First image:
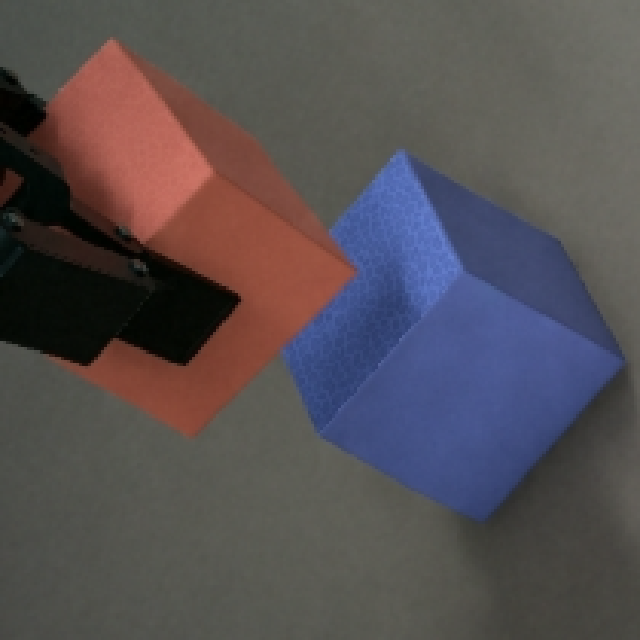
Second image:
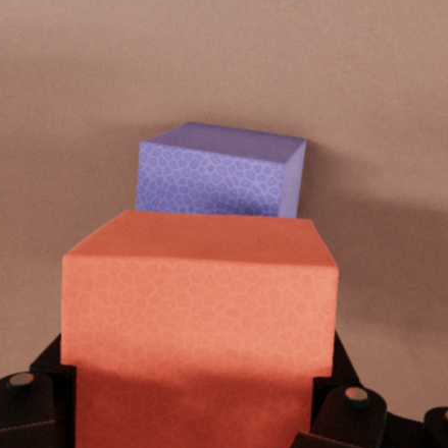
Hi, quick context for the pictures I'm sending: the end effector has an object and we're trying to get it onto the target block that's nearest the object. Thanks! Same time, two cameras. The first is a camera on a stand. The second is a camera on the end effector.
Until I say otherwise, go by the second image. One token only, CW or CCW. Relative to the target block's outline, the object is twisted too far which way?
CCW
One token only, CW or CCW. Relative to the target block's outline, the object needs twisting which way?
CW
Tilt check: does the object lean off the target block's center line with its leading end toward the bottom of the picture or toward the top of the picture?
Down
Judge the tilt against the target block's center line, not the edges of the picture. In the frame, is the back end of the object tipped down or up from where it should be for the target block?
up
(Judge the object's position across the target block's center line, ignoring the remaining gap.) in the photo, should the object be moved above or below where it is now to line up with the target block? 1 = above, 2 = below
1
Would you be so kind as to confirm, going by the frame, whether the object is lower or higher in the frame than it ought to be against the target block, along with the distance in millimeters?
Lower, 12.5 mm
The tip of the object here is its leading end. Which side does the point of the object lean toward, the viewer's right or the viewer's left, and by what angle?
The viewer's left, 12°
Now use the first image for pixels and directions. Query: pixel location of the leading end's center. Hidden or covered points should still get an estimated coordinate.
(224, 288)
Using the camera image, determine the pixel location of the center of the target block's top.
(358, 288)
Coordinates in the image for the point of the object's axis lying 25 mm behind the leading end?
(163, 248)
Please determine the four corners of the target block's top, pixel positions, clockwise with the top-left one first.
(400, 144), (462, 268), (315, 437), (259, 307)
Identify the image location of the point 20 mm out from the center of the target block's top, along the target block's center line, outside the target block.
(301, 257)
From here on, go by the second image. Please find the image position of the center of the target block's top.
(202, 224)
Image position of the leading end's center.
(213, 305)
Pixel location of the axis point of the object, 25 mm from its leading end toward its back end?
(207, 334)
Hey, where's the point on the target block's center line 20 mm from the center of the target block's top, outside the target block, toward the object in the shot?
(186, 241)
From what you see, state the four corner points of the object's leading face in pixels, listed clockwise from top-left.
(124, 208), (312, 218), (300, 398), (118, 389)
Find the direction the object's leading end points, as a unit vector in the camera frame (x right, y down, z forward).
[0.01, -0.09, 1.00]
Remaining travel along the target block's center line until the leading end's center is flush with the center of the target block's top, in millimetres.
43.7 mm
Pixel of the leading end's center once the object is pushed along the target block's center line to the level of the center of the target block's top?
(245, 257)
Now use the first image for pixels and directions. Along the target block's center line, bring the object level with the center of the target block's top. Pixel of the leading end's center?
(352, 357)
